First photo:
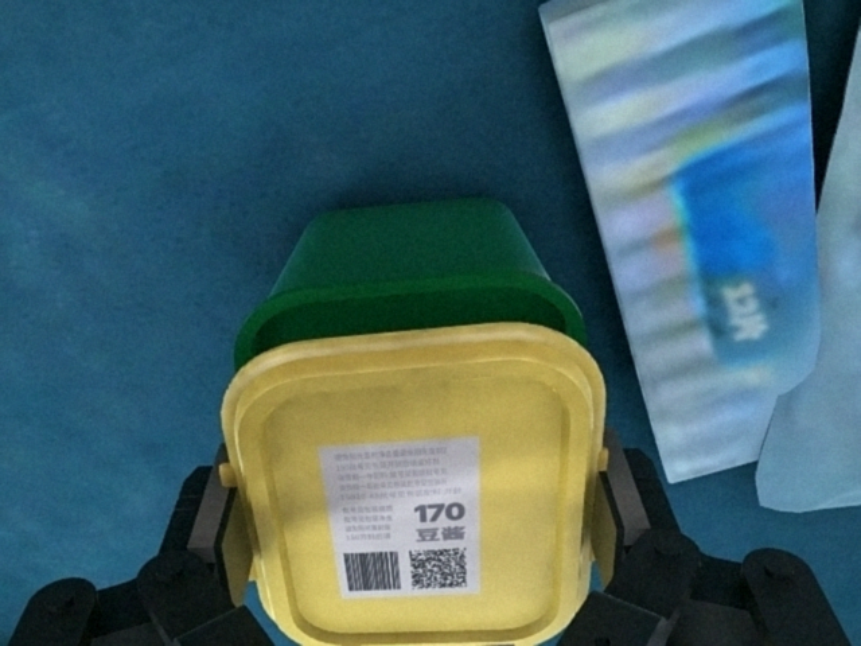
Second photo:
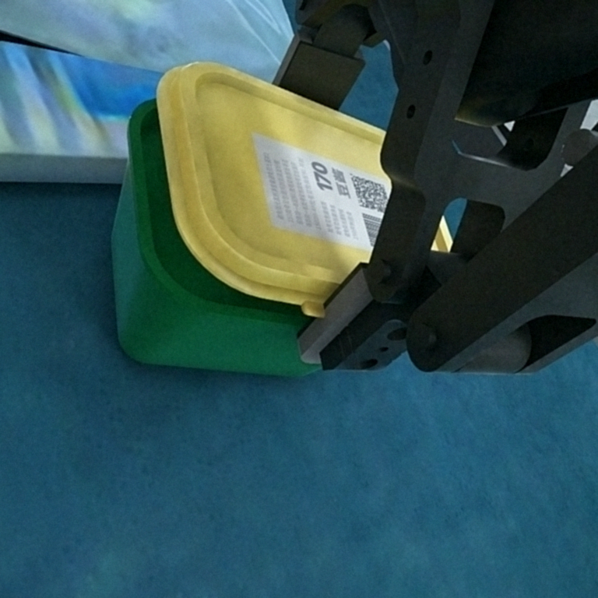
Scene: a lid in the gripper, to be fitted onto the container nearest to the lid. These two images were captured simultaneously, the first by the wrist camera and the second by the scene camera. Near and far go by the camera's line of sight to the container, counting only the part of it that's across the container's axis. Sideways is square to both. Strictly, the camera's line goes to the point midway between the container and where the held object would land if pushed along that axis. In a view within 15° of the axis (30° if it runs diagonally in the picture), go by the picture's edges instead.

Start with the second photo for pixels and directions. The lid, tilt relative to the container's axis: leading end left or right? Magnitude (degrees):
0 degrees
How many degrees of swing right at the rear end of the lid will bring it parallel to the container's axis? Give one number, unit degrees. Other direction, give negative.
0
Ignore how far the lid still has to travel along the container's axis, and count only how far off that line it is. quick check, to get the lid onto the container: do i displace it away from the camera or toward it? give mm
toward the camera, 3 mm
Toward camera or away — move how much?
3 mm toward the camera.
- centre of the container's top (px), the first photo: [415, 455]
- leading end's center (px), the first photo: [417, 505]
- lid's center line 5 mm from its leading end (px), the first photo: [417, 523]
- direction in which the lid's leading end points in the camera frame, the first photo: [-0.03, -0.59, 0.80]
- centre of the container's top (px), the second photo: [290, 219]
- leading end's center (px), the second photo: [322, 200]
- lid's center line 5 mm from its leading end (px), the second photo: [333, 189]
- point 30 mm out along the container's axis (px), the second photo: [350, 149]
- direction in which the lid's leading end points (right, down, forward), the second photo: [-0.54, 0.50, 0.68]
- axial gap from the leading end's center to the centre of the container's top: 11 mm
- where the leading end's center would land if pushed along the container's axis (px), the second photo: [303, 222]
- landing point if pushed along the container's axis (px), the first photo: [416, 470]
